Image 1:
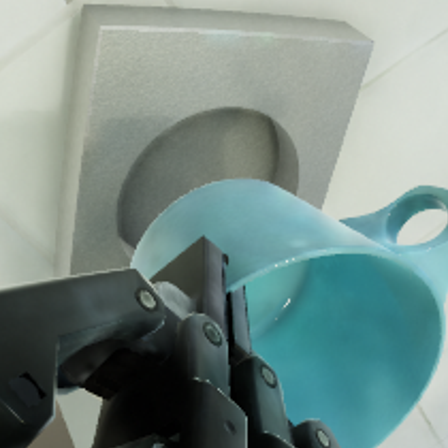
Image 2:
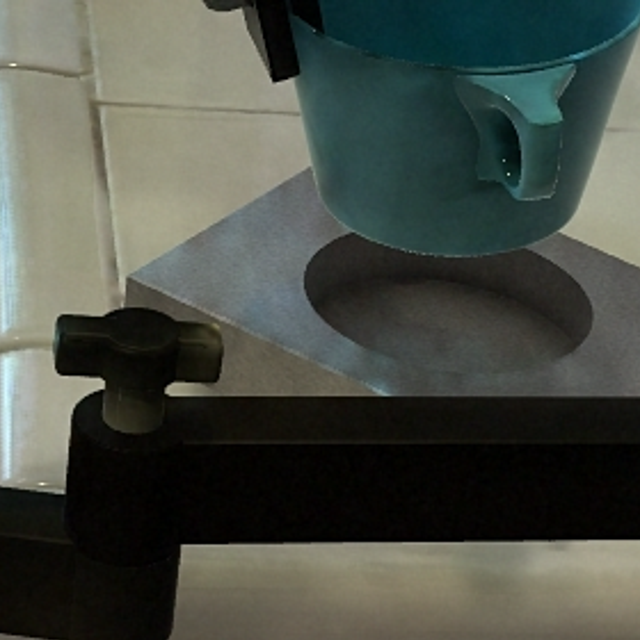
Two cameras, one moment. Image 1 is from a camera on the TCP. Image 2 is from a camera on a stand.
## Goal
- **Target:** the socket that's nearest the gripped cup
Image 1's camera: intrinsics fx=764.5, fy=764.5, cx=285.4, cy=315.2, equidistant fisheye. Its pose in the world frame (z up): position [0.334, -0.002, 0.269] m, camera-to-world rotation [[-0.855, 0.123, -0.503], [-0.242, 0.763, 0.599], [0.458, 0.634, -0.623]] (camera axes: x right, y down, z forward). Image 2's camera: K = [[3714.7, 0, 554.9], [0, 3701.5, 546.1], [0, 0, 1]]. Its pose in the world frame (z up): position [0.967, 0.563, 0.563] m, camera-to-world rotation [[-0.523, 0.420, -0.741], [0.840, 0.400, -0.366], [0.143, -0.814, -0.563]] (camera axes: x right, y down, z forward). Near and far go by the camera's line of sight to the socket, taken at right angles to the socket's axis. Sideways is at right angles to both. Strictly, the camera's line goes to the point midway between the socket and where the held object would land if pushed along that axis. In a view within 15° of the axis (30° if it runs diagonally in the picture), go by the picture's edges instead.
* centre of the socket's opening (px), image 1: (212, 200)
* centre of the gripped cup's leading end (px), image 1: (221, 265)
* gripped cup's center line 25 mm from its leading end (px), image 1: (250, 308)
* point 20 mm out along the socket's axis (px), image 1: (233, 229)
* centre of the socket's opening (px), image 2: (449, 296)
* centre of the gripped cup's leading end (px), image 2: (448, 195)
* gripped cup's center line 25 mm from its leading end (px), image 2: (452, 111)
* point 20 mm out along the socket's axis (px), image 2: (458, 232)
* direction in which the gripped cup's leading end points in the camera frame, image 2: [-0.06, 0.81, 0.58]
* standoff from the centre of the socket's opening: 37.4 mm
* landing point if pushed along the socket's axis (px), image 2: (430, 316)
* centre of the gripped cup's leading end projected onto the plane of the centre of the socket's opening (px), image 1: (181, 207)

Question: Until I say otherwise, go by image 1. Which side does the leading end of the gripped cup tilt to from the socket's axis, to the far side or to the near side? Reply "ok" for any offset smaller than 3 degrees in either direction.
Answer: far side

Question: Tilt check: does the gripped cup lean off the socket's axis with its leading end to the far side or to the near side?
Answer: far side

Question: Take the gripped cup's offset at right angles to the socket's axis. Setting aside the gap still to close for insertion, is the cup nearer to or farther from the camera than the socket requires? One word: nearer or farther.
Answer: nearer

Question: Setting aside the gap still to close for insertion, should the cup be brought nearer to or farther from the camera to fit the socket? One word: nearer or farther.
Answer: farther
